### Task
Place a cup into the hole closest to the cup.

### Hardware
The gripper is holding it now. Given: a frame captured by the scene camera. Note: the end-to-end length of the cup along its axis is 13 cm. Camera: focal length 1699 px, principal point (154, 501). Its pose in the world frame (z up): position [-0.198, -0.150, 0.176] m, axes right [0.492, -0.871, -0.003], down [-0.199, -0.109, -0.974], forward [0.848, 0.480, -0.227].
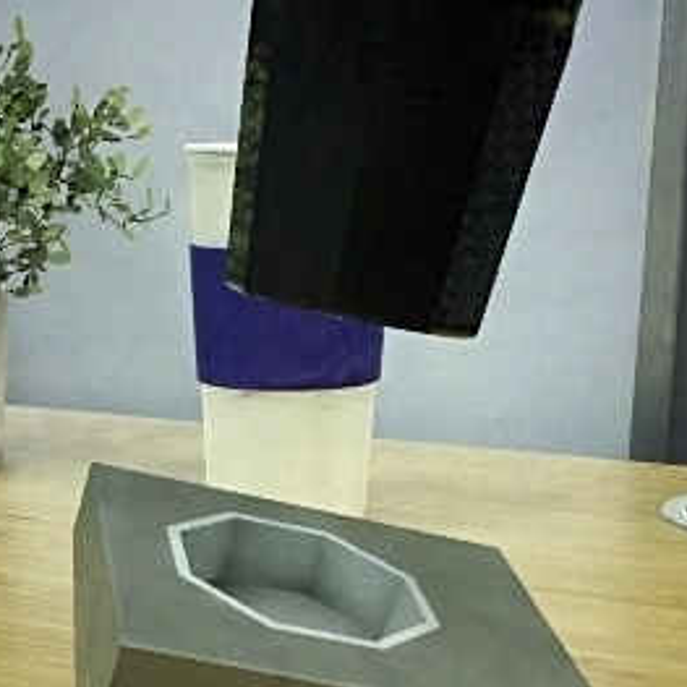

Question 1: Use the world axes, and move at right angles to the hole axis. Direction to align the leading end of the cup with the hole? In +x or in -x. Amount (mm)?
0.2 mm -x
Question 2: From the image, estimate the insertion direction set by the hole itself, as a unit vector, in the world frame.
[0.00, 0.30, -0.95]
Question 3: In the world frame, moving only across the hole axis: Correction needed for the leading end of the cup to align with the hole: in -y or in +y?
-y
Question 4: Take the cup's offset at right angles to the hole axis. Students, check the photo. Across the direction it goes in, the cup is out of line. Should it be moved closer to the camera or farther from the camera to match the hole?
Closer
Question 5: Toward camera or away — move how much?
3.0 mm toward the camera.
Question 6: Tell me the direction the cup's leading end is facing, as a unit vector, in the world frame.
[-0.14, 0.15, -0.98]
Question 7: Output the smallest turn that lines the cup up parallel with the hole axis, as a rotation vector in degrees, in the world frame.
[8, -8, -2]
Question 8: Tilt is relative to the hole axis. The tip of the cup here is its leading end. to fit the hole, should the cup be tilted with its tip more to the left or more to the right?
left
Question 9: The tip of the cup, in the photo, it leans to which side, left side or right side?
right
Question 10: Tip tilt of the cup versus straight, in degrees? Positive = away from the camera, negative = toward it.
-10°
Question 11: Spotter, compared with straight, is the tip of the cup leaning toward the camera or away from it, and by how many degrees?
Toward the camera, 10°
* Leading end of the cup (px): (347, 313)
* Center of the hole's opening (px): (301, 576)
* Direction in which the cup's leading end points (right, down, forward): [-0.20, 0.96, 0.18]
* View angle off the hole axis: 68°
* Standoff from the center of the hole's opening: 58.6 mm
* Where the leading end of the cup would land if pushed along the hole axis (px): (269, 560)
